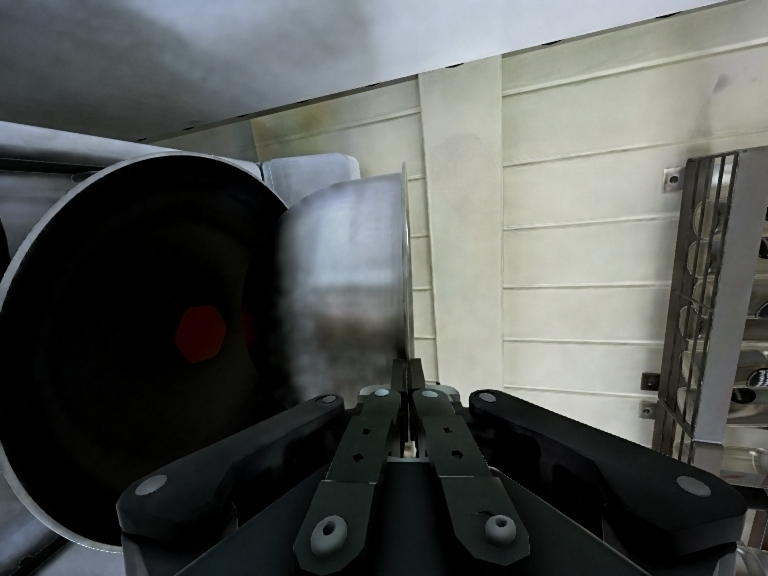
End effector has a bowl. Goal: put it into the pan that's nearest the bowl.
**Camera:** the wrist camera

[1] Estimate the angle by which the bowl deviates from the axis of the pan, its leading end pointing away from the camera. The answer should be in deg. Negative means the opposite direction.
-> -11.6
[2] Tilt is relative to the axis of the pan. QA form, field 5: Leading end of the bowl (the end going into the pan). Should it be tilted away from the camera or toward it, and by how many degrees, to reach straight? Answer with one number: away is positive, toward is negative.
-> 11.6°
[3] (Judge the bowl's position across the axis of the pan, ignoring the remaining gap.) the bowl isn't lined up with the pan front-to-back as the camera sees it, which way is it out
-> back, away from the camera
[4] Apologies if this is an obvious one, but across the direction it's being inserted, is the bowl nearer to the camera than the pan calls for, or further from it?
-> further
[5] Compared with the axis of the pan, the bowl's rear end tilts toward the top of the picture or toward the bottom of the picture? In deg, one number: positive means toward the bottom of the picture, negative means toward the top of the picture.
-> -1.1
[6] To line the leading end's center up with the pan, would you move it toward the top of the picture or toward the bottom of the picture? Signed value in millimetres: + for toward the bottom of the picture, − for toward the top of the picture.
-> +20.4
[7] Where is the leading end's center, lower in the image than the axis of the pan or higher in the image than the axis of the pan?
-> higher
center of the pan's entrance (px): [243, 333]
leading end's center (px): [276, 308]
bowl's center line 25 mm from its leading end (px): [304, 307]
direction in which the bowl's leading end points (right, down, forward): [-0.99, 0.03, 0.10]
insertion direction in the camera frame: [-0.95, 0.03, 0.30]
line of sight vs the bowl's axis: 64.6 degrees
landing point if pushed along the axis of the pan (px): [263, 308]
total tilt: 11.6 degrees
